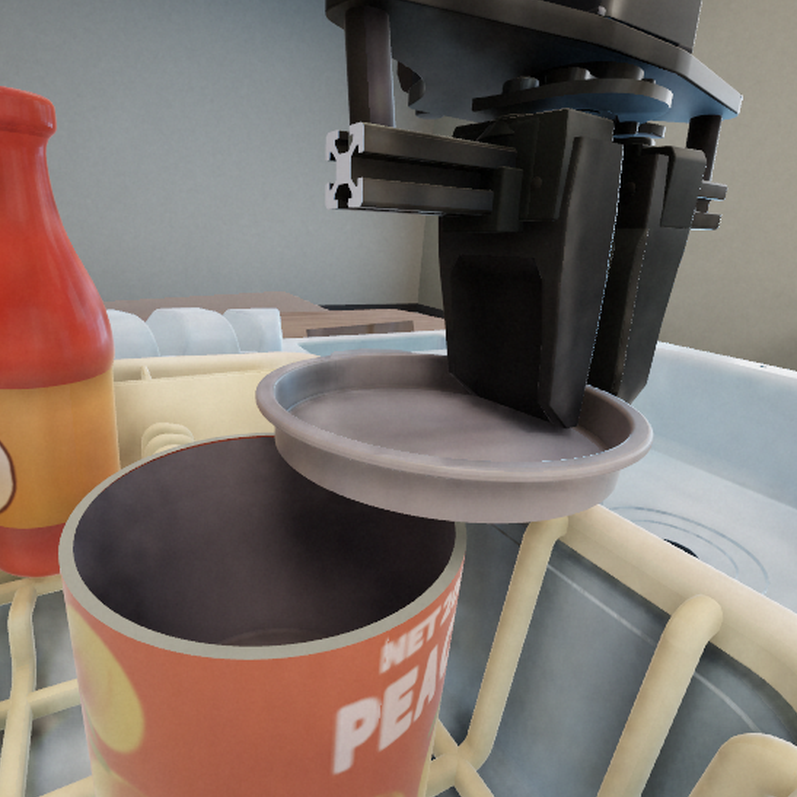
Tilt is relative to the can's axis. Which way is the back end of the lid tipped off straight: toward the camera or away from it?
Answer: The back end is tipped away from the camera.

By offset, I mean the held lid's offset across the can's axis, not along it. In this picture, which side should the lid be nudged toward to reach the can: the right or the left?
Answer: It should be nudged toward the left.

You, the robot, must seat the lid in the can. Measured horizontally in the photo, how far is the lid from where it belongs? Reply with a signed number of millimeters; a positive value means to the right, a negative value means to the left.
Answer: +27.6 mm

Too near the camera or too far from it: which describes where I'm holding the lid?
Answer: Too far from it.

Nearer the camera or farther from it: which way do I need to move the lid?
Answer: Nearer the camera.
